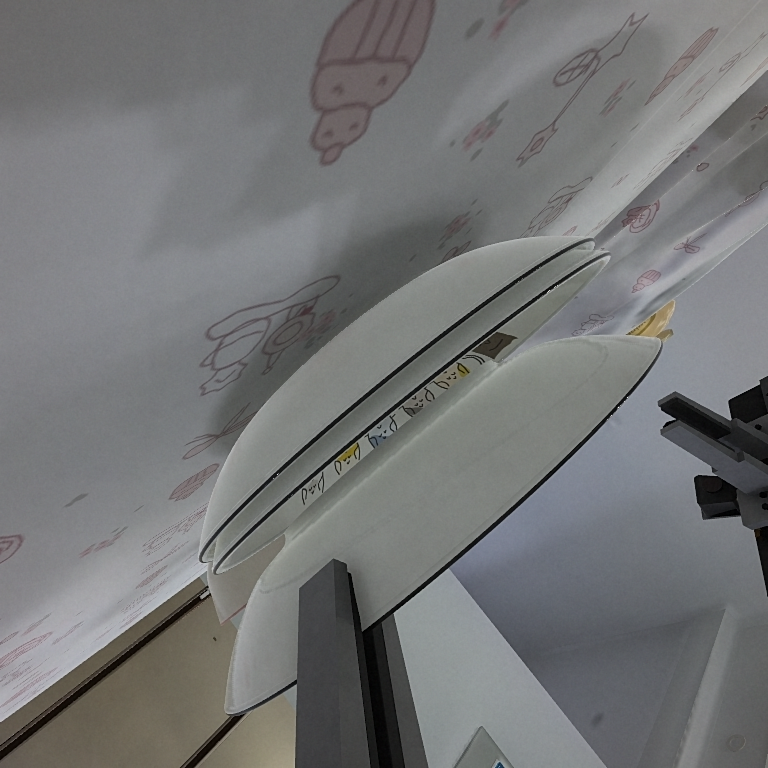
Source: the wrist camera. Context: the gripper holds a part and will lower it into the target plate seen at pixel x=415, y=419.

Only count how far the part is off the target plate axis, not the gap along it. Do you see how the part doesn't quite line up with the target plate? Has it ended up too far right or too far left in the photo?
It's ended up too far left.
